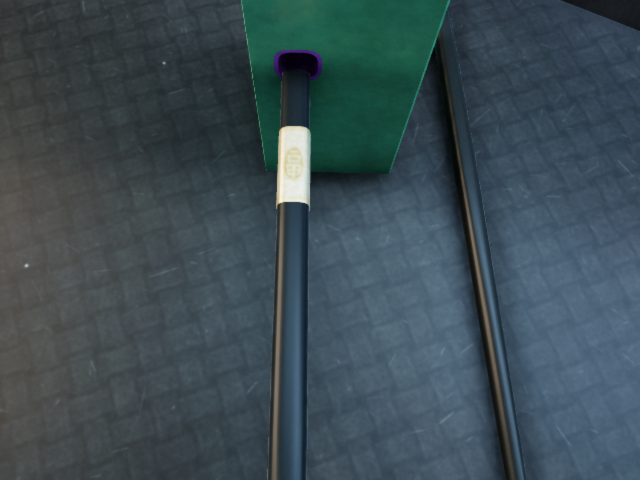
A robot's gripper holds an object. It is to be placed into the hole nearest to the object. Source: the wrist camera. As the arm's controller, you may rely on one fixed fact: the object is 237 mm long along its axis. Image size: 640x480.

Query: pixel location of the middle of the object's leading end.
(296, 76)

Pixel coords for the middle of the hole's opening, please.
(297, 65)

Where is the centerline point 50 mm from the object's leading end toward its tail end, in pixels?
(292, 262)

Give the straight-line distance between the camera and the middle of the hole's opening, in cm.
13.9 cm

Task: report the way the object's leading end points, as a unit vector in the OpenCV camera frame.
[0.00, -0.93, 0.37]

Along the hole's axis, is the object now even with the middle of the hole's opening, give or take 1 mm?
Yes

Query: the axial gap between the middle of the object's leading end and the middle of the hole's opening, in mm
0.8 mm

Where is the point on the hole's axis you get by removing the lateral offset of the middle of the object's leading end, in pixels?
(297, 68)

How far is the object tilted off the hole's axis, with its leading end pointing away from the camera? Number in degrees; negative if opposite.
3

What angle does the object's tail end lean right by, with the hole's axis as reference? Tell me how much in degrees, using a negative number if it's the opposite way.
1

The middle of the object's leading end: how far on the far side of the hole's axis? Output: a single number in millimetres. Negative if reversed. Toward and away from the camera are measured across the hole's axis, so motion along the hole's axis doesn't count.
3.3

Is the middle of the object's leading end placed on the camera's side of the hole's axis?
No

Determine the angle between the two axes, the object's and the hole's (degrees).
3 degrees
